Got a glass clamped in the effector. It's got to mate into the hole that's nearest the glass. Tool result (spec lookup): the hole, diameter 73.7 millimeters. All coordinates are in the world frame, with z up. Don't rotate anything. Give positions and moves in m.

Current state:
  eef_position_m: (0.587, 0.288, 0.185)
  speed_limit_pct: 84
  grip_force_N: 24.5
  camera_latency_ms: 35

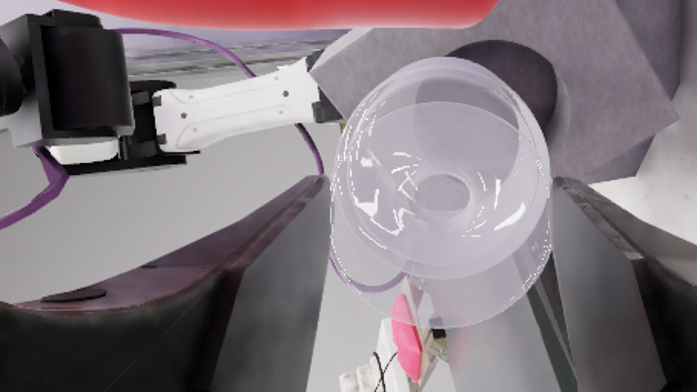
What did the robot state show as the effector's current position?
(0.587, 0.288, 0.185)
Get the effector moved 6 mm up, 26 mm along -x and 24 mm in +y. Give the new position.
(0.561, 0.312, 0.191)
